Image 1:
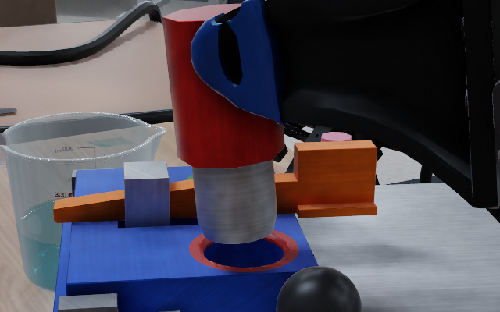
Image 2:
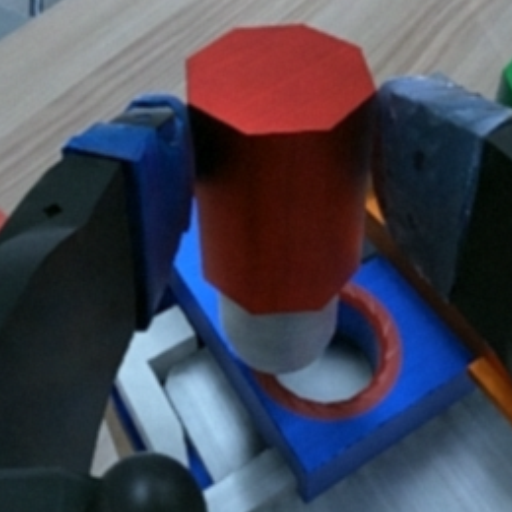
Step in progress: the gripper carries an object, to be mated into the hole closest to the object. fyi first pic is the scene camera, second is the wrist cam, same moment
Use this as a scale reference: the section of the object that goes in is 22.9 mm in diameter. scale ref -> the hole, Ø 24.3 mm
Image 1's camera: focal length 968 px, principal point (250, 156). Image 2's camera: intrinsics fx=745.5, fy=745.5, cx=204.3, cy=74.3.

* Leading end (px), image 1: (238, 231)
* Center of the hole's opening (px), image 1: (244, 247)
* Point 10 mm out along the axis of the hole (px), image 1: (244, 217)
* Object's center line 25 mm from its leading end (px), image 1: (231, 148)
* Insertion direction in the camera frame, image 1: [-0.01, 0.94, 0.33]
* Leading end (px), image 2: (277, 329)
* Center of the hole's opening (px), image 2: (322, 342)
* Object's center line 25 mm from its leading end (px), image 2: (277, 244)
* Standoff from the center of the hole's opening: 10 mm
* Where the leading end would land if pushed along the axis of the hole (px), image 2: (277, 353)
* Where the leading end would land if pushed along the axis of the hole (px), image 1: (238, 261)
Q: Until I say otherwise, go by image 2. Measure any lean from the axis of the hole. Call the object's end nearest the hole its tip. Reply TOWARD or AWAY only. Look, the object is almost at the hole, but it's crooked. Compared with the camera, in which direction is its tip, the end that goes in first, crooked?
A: TOWARD
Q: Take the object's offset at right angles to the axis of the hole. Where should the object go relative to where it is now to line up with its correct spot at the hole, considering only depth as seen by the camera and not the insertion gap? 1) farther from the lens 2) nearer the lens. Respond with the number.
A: 1
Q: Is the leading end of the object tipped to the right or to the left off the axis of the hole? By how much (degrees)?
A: 0 degrees
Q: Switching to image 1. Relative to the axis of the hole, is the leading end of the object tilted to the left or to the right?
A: Right
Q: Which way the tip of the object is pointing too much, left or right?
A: It points too much to the right.
